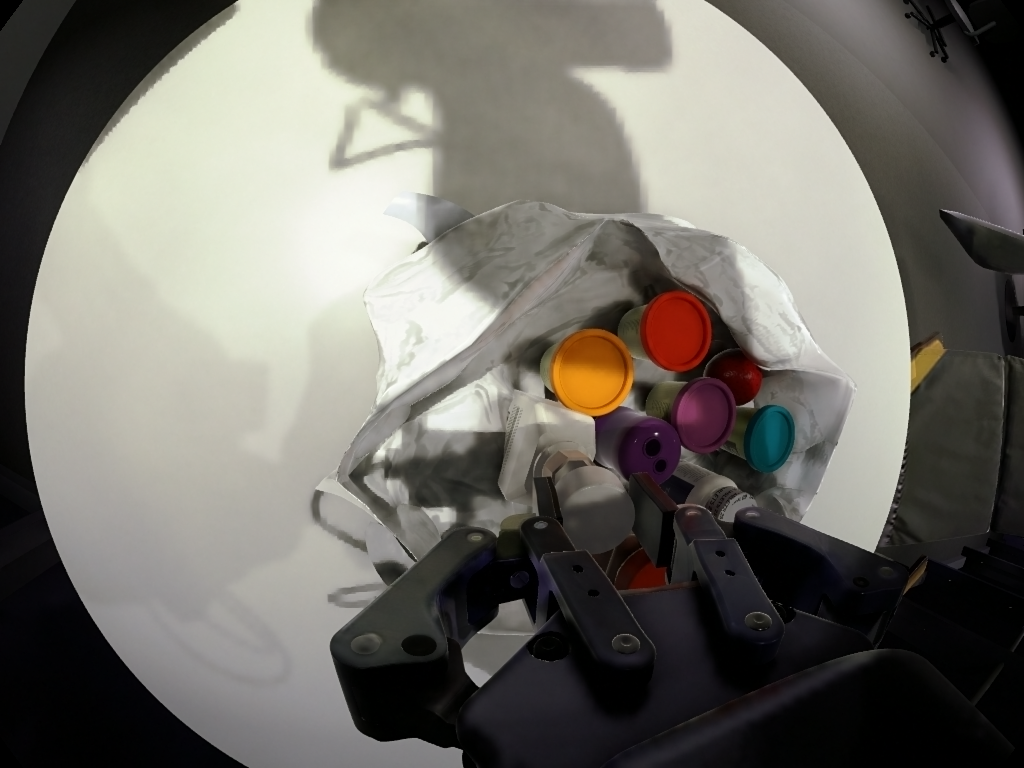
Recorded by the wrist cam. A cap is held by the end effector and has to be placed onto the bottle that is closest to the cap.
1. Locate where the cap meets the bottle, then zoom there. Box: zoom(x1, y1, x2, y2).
zoom(490, 440, 630, 580)
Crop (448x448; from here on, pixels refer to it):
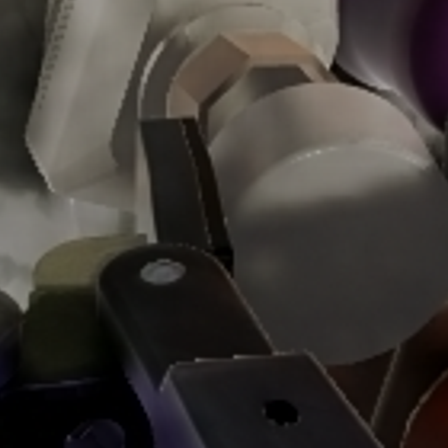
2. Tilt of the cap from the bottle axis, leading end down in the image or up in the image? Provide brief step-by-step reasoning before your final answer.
Leading end at (313, 194)
10 mm back along its center line: (328, 229)
If it were straight, that would be at (342, 222)
The difference has a component of 6.3 px down in the image
At about 7.77 px/mm, that's 6.3 / 7.77 = 0.8 mm
Its back end leans asin(0.8 / 10) = 5° that way, so its leading end points up in the image
So: Up
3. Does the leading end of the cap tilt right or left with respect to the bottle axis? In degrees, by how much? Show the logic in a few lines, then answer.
Leading end at (313, 194)
10 mm back along its center line: (328, 229)
If it were straight, that would be at (342, 222)
The difference has a component of 13.2 px left
At about 7.87 px/mm, that's 13.2 / 7.87 = 1.7 mm
Its back end leans asin(1.7 / 10) = 10° that way, so its leading end points right
So: 10 degrees right
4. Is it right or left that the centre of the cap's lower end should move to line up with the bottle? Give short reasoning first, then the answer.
Leading end at (313, 194), bottle at (277, 137)
Gap along the axis ≈ 19.7 mm
Pushed straight on, it lands at (263, 147)
Its miss has a component of 13.4 px left
Scale that way ≈ 6.85 px/mm
Offset = 13.4 / 6.85 = 2.0 mm
So: Right
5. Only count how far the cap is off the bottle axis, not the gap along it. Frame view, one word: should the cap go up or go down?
up
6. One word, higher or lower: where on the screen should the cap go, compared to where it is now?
higher
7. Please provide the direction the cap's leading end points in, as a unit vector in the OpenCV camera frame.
[-0.02, -0.16, 0.99]
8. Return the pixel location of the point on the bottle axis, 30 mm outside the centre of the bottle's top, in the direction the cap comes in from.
(359, 210)
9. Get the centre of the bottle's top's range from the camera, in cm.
19.2 cm
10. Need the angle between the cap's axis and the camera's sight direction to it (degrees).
27
